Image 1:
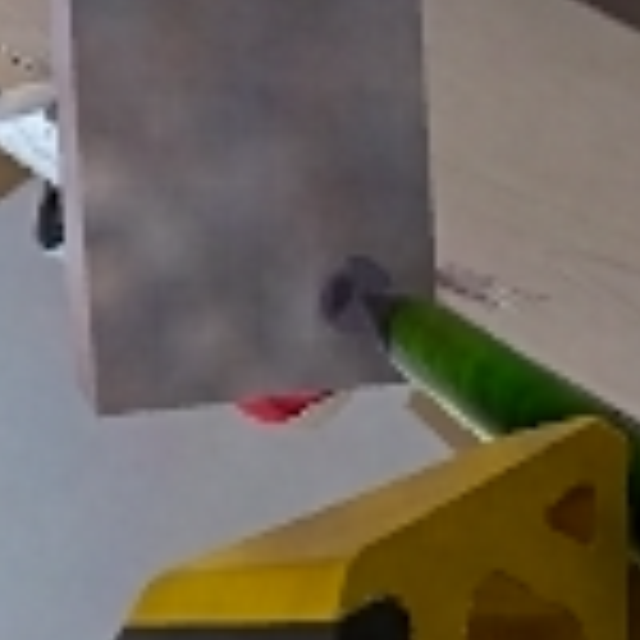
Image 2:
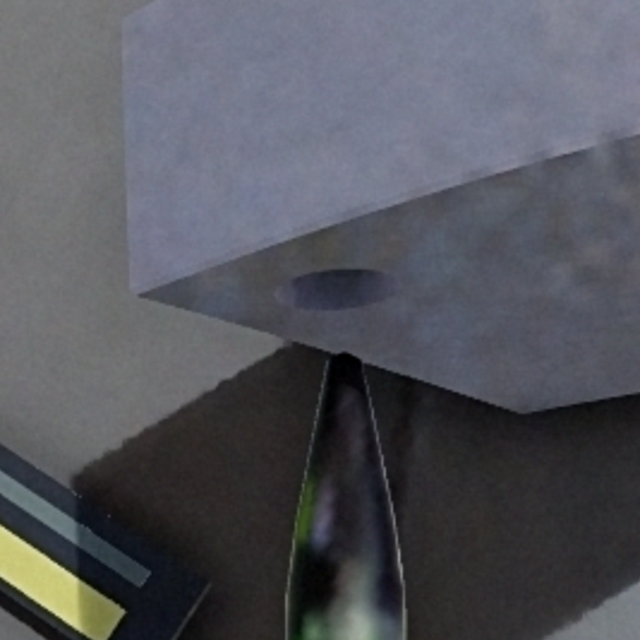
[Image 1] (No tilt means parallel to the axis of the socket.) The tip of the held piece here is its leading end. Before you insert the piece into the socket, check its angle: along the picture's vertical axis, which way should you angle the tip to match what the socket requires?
Down

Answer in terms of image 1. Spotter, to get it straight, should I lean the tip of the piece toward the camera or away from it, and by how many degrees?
Away from the camera, 3°
